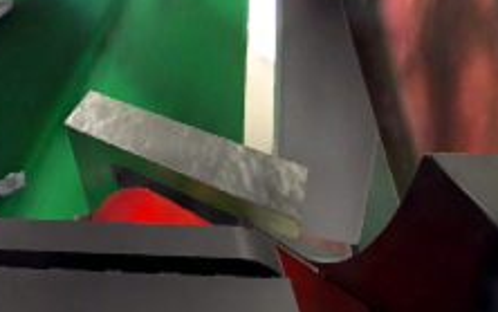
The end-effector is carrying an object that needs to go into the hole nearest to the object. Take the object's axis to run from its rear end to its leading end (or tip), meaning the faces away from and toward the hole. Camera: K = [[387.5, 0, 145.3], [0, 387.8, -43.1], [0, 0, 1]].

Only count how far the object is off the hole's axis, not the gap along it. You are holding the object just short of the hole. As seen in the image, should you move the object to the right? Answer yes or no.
No
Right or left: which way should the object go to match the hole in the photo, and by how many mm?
Left, 6.0 mm
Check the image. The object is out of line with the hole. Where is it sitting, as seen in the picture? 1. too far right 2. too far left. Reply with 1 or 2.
1
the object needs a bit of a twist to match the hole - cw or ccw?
ccw
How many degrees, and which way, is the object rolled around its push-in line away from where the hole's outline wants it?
8° clockwise.
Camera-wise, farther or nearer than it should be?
Nearer
